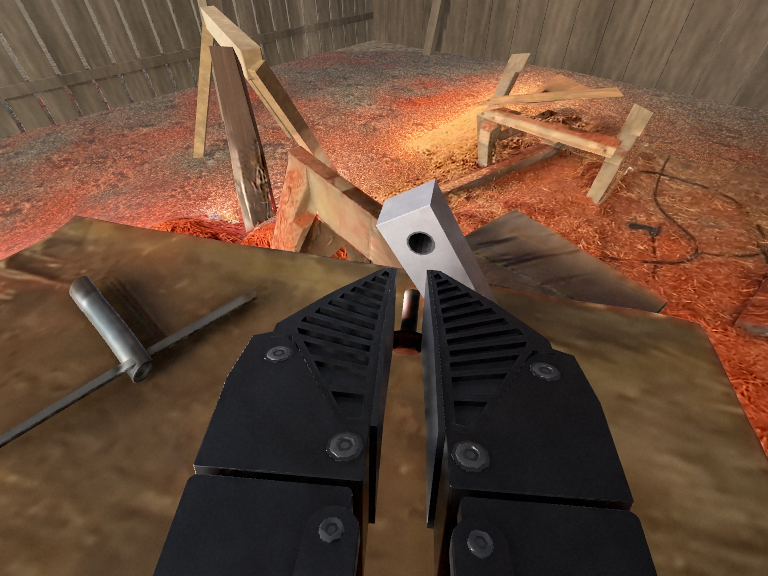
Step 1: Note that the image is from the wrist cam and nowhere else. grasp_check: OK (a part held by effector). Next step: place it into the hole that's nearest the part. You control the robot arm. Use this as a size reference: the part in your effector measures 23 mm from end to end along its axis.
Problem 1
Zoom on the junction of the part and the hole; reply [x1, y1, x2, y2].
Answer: [310, 200, 500, 390]
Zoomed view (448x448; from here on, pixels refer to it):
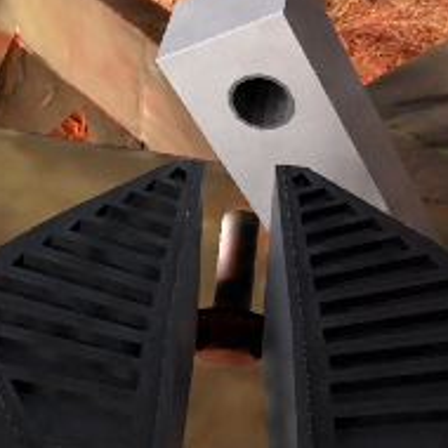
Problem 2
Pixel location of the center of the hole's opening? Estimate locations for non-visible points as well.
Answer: (261, 102)
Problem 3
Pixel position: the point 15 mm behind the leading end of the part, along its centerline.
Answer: (234, 309)
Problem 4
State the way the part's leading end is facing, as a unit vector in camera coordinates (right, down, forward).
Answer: [0.11, -0.89, 0.43]
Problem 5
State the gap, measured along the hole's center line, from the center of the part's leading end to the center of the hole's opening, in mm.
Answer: 18
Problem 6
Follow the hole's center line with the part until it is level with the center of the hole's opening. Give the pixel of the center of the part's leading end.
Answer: (256, 141)
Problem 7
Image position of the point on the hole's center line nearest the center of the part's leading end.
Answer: (246, 176)
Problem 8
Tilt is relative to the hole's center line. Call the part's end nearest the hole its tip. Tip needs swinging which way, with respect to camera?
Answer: Away from the camera.
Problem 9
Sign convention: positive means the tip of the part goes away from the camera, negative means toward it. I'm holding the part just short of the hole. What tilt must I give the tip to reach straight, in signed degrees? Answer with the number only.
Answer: 19.3
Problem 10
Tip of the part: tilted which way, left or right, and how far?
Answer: 6.0° to the left
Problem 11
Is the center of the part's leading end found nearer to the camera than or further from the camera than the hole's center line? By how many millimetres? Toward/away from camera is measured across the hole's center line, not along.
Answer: 8 mm further
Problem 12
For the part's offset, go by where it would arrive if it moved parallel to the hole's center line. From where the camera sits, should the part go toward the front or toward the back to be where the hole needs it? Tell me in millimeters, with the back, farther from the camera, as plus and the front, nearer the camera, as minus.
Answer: -8 mm
